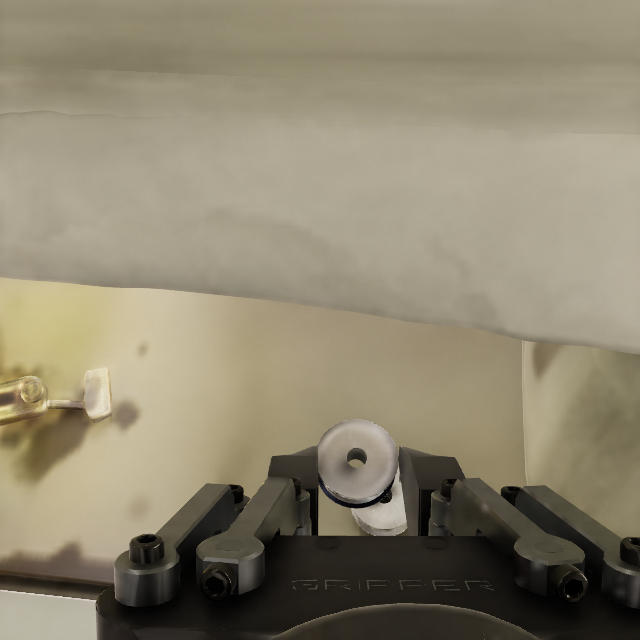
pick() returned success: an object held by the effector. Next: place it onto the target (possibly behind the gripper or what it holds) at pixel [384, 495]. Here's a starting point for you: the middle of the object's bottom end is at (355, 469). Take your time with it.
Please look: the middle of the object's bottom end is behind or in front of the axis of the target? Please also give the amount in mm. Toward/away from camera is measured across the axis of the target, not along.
5.9 mm in front

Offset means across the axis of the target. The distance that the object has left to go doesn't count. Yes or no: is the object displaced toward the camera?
Yes

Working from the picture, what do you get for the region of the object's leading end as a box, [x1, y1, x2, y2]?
[315, 431, 395, 508]

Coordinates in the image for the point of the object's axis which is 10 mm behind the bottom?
(356, 458)

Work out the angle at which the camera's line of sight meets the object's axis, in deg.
19

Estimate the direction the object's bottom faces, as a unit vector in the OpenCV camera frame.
[0.00, 0.50, 0.86]

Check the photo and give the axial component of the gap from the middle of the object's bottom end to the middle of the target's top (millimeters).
43.6

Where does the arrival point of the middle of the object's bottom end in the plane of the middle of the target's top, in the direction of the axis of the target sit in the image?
(356, 509)
